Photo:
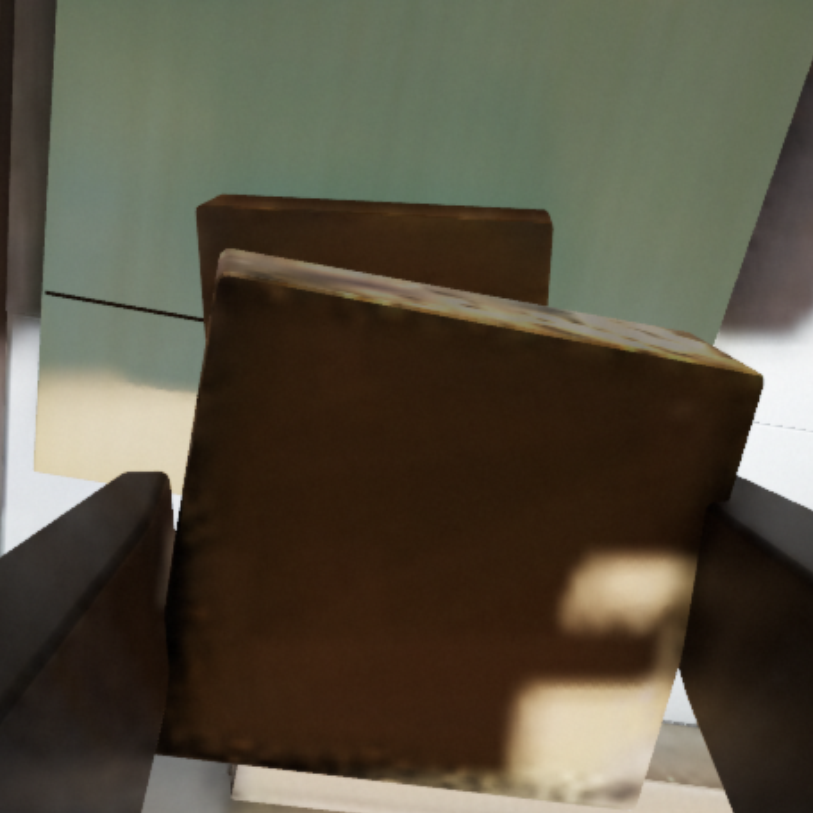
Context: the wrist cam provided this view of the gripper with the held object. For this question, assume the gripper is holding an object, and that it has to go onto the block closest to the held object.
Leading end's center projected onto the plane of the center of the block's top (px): (385, 331)
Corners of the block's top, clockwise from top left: (192, 207), (558, 199), (535, 520), (217, 529)
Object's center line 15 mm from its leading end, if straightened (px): (431, 592)
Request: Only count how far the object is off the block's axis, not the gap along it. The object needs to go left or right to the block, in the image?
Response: Left
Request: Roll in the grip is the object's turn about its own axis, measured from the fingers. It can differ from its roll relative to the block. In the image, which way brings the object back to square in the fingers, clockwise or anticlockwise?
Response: anticlockwise
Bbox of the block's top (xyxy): [192, 199, 558, 529]
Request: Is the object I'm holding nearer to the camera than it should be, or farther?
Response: It's nearer than it should be.
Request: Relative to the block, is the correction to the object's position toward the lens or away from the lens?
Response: Away from the lens
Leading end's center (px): (416, 508)
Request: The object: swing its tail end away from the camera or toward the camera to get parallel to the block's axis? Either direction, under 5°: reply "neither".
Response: neither
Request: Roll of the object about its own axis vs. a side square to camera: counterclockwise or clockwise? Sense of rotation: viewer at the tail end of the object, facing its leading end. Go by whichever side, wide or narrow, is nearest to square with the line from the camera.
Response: Clockwise
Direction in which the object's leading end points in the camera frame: [-0.01, -0.48, 0.88]
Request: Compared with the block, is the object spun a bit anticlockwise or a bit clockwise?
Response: clockwise
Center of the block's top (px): (376, 374)
